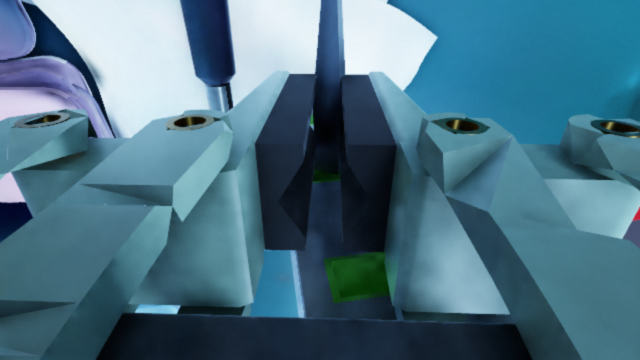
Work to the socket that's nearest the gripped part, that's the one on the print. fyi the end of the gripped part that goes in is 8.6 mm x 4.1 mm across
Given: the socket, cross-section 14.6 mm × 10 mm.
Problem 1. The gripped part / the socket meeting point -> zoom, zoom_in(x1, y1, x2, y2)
zoom_in(250, 30, 420, 200)
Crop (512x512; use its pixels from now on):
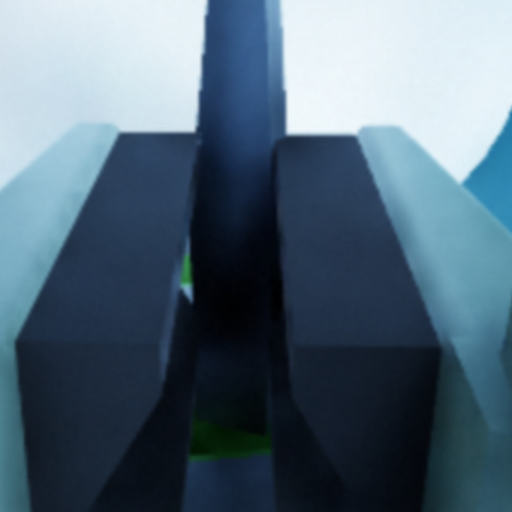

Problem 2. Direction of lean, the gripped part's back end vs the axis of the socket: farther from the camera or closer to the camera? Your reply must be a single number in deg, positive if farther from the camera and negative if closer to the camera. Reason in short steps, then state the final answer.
Leading end at [238, 421]
30 mm back along its center line: [242, 126]
If it were straight, that would be at [241, 133]
The difference has a component of 7.3 px farther from the camera
At about 2.99 px/mm, that's 7.3 / 2.99 = 2.4 mm
Its back end leans asin(2.4 / 30) = 5° that way, so its leading end points closer to the camera
Answer: 5

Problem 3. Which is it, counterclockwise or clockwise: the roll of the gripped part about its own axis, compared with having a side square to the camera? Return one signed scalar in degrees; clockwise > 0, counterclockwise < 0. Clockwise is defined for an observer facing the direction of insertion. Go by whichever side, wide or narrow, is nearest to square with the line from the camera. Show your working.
Across its leading end, its midline runs from [204, 413] to [274, 429]
Square to the camera, that would run from [200, 421] to [277, 422]
So it's rolled about 27° clockwise
Answer: 27

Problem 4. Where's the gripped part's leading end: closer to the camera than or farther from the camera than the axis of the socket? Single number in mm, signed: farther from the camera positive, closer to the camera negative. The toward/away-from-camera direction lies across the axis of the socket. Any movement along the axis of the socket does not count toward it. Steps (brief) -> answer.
Leading end at [238, 421], socket at [244, 425]
Gap along the axis ≈ 0.7 mm
Pushed straight in, it lands at [238, 427]
Its miss has a component of 2.0 px closer to the camera
Scale that way ≈ 4.86 px/mm
Offset = 2.0 / 4.86 = 0.4 mm
Answer: -0.4

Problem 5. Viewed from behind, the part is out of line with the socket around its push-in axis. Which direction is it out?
Clockwise

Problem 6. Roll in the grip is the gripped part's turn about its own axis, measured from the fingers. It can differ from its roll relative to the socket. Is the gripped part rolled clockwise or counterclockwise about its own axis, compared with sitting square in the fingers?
Clockwise

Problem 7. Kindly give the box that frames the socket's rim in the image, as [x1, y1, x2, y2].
[169, 396, 323, 456]

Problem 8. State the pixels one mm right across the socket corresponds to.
9.5

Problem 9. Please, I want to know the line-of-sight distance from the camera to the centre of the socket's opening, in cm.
11.0 cm

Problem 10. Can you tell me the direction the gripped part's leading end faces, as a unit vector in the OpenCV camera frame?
[0.00, 0.89, 0.46]
